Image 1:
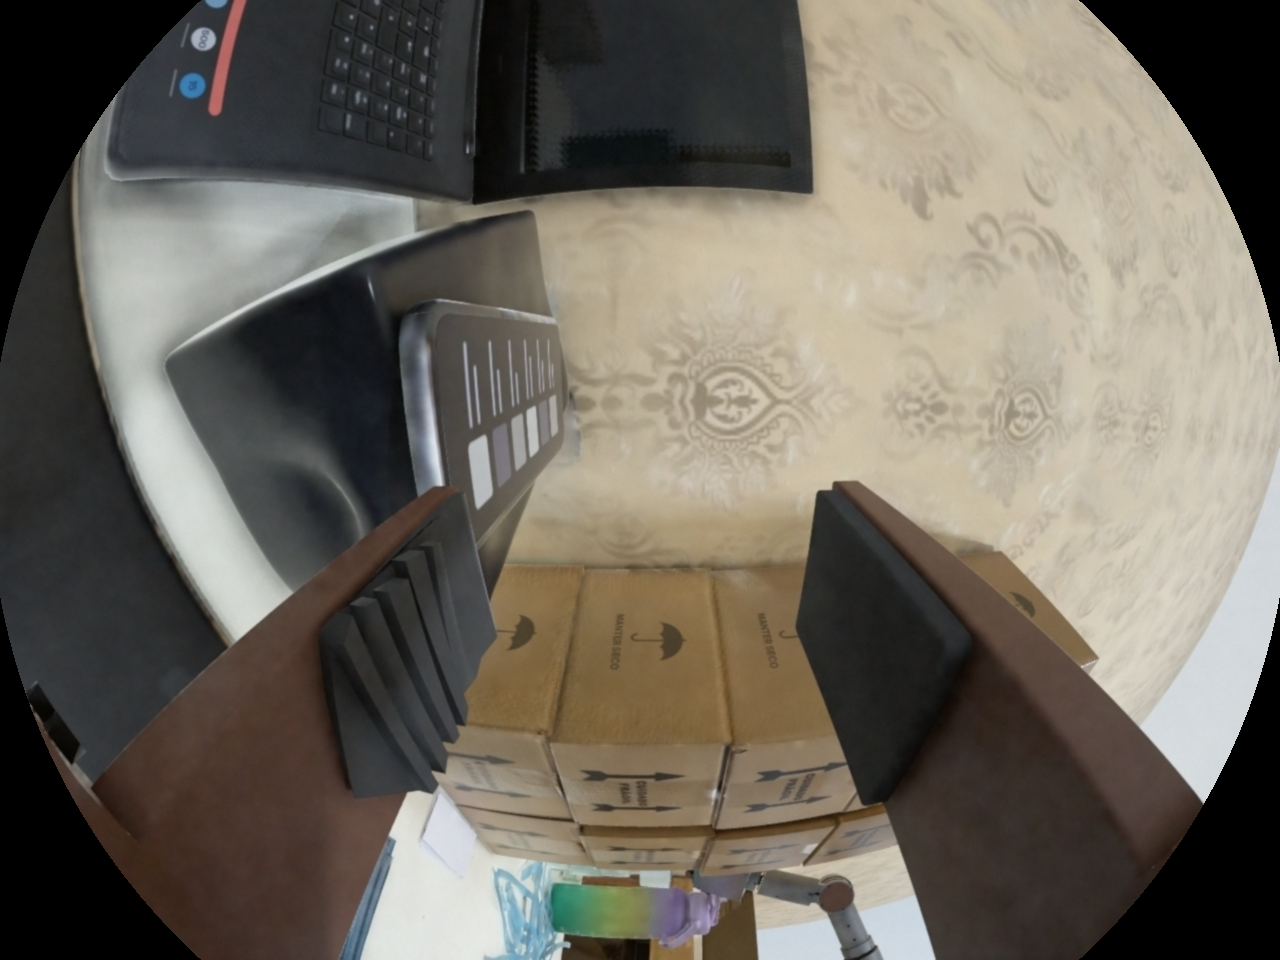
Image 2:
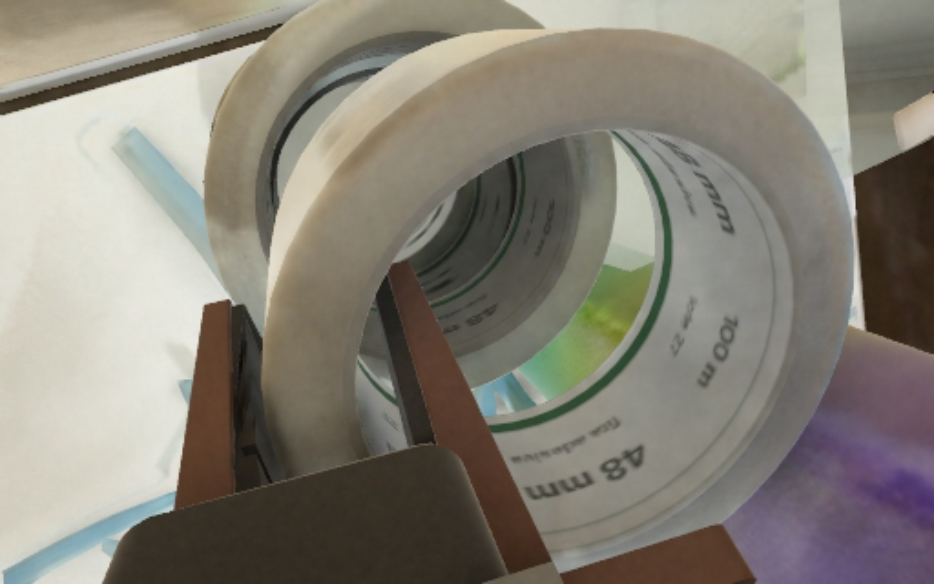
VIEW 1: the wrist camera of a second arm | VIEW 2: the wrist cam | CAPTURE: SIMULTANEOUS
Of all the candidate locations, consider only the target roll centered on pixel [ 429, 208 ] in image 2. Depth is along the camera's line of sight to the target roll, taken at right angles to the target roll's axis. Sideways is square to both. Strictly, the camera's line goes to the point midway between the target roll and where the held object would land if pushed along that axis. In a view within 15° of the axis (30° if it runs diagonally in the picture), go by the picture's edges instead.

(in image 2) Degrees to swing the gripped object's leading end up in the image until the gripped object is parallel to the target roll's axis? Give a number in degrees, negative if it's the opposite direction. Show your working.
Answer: Leading end at x=505, y=273
30 mm back along its center line: x=553, y=327
If it were straight, that would be at x=555, y=311
The difference has a component of 16.0 px down in the image
At about 5.04 px/mm, that's 16.0 / 5.04 = 3.2 mm
Its tail end leans asin(3.2 / 30) = 6° that way, so its leading end points up in the image
=> -6
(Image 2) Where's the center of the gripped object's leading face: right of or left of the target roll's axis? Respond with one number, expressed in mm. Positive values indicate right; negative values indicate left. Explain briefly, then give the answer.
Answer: Leading end at x=505, y=273, target roll at x=429, y=208
Gap along the axis ≈ 22.7 mm
Pushed straight on, it lands at x=478, y=252
Its miss has a component of 49.0 px right
Scale that way ≈ 3.74 px/mm
Offset = 49.0 / 3.74 = 13.1 mm
=> 13.1
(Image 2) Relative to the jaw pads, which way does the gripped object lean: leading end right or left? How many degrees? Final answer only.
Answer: left, 1°
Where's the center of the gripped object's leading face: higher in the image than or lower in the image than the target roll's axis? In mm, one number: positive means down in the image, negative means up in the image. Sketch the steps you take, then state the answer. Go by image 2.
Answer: Leading end at x=505, y=273, target roll at x=429, y=208
Gap along the axis ≈ 22.7 mm
Pushed straight on, it lands at x=478, y=252
Its miss has a component of 46.1 px down in the image
Scale that way ≈ 3.8 px/mm
Offset = 46.1 / 3.8 = 12.1 mm
=> 12.1
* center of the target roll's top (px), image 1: x=630, y=848
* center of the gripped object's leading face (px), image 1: x=644, y=858
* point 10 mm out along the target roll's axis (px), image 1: x=636, y=848
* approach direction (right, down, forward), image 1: [-1.00, 0.01, 0.05]
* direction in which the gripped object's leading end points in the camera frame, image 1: [-0.99, 0.00, 0.16]
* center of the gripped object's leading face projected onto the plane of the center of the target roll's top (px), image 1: x=630, y=857
